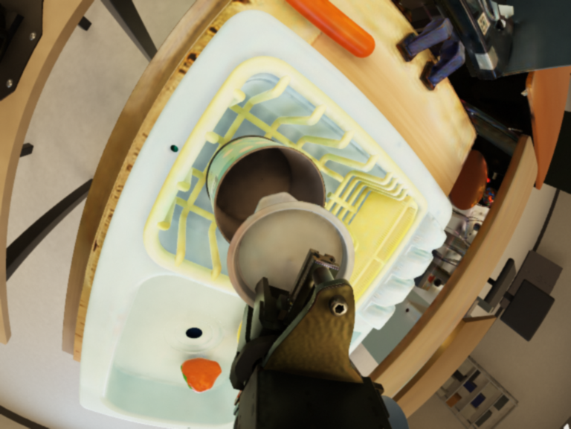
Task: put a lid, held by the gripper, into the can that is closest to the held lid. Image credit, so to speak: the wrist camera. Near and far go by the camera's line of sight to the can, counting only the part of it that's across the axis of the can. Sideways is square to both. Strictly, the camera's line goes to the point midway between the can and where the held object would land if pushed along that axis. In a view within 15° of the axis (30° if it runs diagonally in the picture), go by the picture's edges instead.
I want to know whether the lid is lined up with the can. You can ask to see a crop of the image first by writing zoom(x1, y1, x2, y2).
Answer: zoom(180, 40, 470, 330)
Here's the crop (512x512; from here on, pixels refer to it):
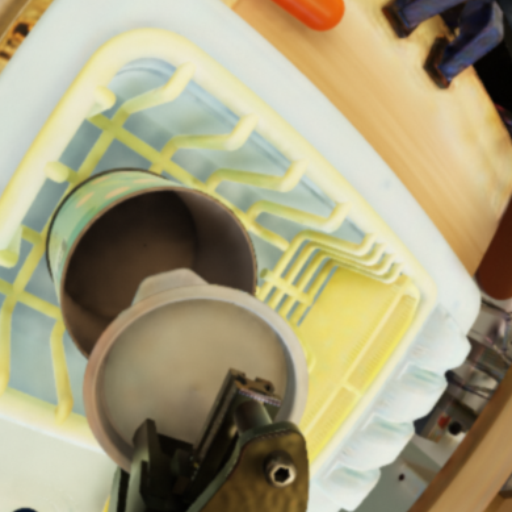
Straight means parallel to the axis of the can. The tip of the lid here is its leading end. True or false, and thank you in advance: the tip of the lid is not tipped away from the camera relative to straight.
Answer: False
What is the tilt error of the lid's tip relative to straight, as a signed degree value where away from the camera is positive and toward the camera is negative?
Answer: +15°
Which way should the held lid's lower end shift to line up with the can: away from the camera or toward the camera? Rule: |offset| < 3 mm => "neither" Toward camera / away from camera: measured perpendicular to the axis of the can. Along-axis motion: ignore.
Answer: Toward
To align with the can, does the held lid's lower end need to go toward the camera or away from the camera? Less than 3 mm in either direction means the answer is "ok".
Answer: Toward
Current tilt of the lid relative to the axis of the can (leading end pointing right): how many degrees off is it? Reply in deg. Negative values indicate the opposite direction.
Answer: 9
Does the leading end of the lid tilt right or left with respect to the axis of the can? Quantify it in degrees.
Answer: 9° right
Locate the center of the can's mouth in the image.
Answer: (164, 290)
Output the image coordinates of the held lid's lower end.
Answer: (195, 384)
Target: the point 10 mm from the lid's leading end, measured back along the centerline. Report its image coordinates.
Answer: (198, 399)
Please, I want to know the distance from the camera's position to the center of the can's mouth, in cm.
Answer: 13.6 cm
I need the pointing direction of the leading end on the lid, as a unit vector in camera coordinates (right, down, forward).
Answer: [-0.07, -0.26, 0.96]
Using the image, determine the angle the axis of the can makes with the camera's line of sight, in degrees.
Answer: 26
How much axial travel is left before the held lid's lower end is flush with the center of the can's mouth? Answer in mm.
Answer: 14 mm
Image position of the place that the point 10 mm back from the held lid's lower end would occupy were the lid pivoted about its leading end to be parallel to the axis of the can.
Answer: (207, 402)
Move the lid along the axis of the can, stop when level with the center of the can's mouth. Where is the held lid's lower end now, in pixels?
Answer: (179, 362)
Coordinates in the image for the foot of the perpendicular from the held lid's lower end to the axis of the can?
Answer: (180, 307)
